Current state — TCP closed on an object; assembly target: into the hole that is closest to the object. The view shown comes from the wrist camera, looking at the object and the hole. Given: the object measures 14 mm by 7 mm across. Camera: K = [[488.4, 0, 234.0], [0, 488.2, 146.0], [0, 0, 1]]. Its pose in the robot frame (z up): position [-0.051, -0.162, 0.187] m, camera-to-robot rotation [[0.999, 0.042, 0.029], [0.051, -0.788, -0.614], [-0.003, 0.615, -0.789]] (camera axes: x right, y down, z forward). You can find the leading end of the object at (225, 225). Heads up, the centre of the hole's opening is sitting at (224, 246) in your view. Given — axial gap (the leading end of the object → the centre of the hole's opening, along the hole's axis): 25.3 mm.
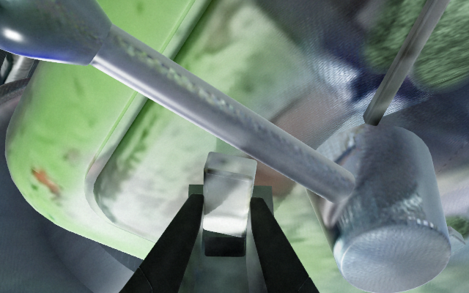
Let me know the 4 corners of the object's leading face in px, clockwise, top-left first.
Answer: (206, 212), (248, 221), (244, 239), (201, 230)
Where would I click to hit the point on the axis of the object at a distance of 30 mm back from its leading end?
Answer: (229, 171)
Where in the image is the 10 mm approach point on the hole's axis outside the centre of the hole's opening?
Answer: (225, 233)
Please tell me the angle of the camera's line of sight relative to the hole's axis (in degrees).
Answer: 28.4°
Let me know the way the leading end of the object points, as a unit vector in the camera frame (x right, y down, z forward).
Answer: [-0.06, 0.63, 0.77]
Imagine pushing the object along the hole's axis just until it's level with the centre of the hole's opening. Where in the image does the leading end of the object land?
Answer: (222, 261)
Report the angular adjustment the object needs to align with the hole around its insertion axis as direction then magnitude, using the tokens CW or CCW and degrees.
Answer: CCW 12.1
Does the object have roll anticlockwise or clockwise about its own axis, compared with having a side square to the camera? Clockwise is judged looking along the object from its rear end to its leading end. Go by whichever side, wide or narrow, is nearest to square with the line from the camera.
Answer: Clockwise
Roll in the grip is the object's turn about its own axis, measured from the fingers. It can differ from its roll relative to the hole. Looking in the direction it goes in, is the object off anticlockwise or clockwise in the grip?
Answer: clockwise
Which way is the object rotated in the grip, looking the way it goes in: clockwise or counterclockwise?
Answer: clockwise
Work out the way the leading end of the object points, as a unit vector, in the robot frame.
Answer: [-0.01, -0.98, -0.22]
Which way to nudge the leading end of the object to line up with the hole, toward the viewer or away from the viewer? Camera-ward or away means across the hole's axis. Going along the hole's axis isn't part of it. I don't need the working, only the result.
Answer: Away
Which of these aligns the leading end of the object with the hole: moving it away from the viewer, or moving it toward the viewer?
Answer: Away
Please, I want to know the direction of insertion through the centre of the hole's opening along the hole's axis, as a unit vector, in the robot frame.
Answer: [0.00, -0.98, -0.21]
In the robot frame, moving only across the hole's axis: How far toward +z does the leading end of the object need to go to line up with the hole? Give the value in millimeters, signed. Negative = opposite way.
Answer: -5.9
